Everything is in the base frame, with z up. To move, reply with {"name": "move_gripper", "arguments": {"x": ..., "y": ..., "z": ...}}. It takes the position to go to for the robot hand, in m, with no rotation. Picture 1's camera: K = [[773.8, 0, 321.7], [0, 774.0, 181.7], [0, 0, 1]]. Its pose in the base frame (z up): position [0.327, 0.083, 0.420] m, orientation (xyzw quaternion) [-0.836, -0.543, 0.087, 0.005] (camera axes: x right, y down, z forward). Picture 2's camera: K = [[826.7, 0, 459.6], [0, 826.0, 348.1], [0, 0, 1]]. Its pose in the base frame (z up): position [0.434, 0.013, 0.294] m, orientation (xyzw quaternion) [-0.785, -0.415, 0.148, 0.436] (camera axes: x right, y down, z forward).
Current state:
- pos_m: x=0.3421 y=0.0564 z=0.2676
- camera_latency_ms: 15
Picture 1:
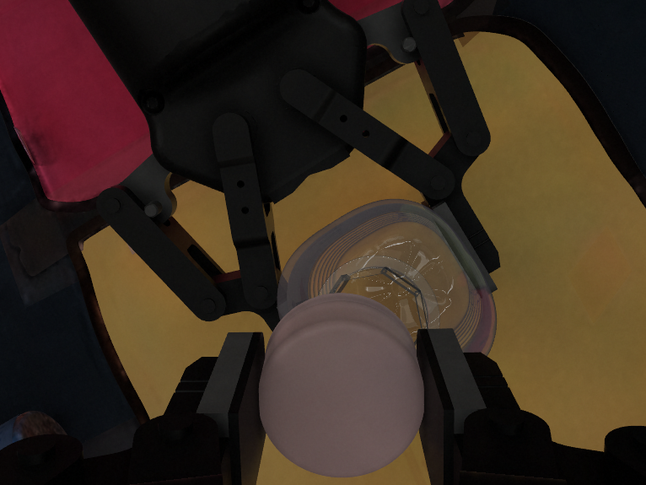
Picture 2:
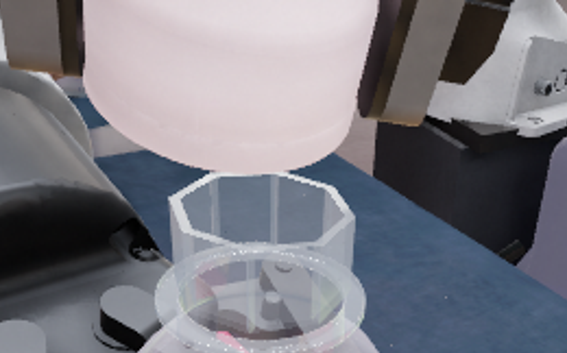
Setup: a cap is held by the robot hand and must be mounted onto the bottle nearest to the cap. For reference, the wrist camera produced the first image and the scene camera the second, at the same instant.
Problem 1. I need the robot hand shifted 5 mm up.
{"name": "move_gripper", "arguments": {"x": 0.3421, "y": 0.0564, "z": 0.2726}}
